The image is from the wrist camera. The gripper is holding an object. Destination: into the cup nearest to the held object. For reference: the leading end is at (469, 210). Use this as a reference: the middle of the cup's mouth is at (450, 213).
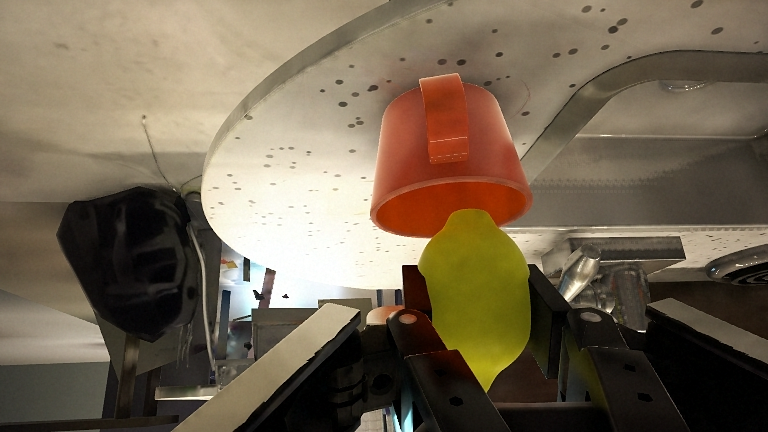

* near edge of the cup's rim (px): (445, 184)
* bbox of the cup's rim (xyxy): [376, 182, 526, 237]
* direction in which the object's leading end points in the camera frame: [0.01, -0.97, 0.26]
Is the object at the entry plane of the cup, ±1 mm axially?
yes
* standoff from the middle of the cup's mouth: 0 mm
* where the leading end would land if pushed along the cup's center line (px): (469, 209)
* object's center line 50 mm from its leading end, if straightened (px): (487, 356)
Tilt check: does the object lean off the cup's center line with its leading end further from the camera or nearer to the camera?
nearer
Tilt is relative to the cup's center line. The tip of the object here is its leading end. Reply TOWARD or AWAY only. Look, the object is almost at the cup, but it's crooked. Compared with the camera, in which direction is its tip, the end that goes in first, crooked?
TOWARD
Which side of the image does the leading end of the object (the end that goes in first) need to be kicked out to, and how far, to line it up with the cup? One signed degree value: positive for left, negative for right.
4°
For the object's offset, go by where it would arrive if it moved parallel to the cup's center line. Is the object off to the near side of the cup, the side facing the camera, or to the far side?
near
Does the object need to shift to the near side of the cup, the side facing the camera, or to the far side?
far
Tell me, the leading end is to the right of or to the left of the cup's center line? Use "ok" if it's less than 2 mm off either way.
right
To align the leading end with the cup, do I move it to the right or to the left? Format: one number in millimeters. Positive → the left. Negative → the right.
7
